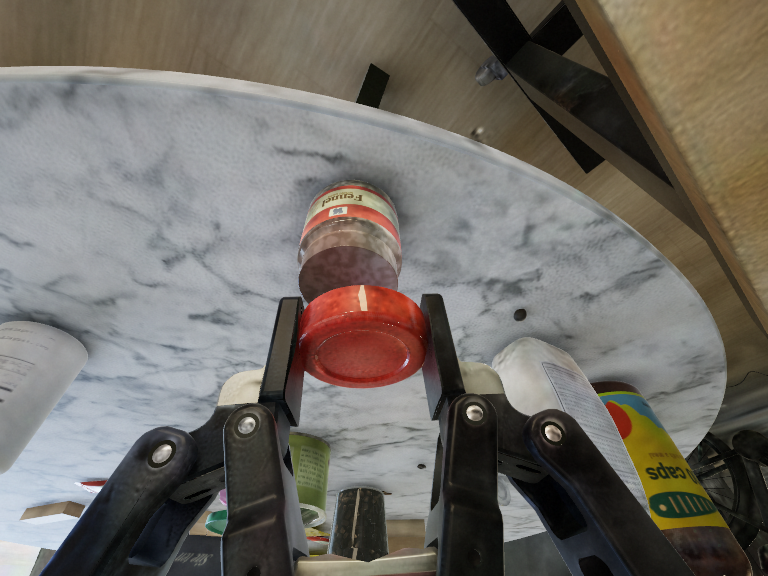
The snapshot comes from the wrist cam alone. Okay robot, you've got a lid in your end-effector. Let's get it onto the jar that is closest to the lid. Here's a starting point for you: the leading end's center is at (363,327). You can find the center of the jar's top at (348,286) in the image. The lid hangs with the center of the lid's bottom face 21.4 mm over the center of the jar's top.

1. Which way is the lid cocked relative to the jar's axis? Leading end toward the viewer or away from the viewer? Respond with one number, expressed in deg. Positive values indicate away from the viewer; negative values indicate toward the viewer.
-3

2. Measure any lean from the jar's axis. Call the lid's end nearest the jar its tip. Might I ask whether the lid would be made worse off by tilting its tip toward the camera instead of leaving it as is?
Yes

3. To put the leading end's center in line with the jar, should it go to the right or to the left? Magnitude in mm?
6 mm left

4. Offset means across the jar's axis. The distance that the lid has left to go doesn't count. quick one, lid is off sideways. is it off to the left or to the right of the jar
to the right

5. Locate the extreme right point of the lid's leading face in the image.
(424,328)

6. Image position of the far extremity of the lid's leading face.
(361,360)

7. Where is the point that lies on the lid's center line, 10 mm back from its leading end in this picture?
(363,351)

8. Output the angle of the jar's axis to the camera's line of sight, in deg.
43

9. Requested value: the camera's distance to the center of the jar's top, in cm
13.7 cm

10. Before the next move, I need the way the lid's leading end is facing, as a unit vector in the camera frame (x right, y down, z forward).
[-0.04, -0.73, 0.69]

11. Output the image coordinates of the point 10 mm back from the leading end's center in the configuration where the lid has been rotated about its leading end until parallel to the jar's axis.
(363,350)

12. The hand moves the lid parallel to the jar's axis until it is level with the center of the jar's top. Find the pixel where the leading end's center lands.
(363,286)

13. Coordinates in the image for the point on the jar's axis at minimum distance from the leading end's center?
(346,327)

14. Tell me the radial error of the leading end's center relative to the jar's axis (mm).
6
